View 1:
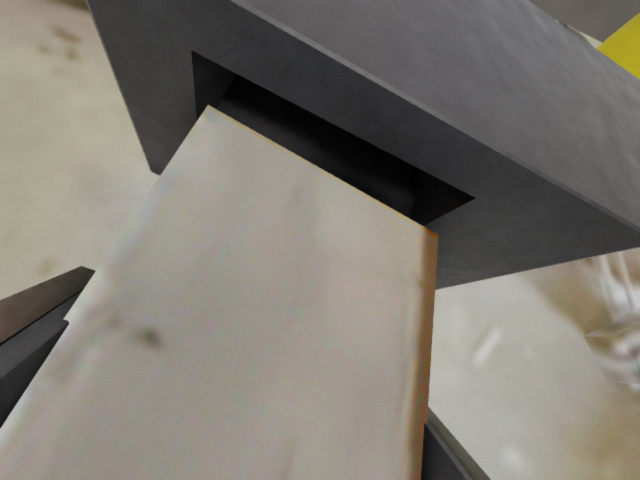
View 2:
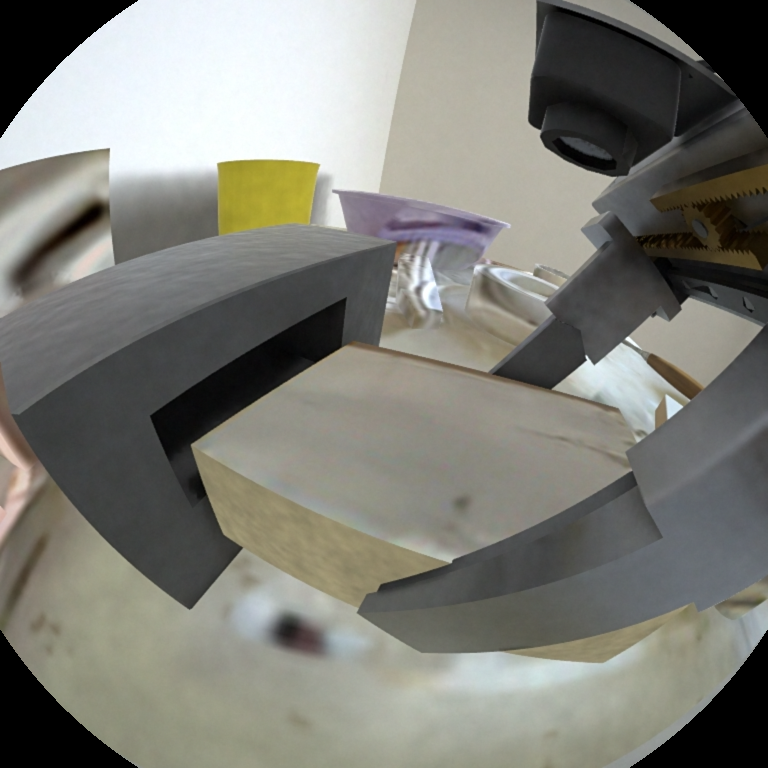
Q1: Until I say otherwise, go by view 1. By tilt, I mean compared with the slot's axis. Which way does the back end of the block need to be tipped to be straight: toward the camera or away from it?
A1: The back end needs to be tipped away from the camera.

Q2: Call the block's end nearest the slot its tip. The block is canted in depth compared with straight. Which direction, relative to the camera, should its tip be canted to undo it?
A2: Toward the camera

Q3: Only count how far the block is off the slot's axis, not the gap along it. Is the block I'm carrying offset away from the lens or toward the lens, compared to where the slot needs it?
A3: It's offset away from the lens.

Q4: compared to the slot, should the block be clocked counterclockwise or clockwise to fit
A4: counterclockwise

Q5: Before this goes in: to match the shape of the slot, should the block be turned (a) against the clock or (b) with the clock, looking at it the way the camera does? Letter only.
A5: a

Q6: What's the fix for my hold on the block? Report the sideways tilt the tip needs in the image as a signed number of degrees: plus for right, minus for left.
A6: 2°

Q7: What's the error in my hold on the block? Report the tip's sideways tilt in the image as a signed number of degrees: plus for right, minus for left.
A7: -2°

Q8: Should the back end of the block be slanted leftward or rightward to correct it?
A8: It should be slanted leftward.
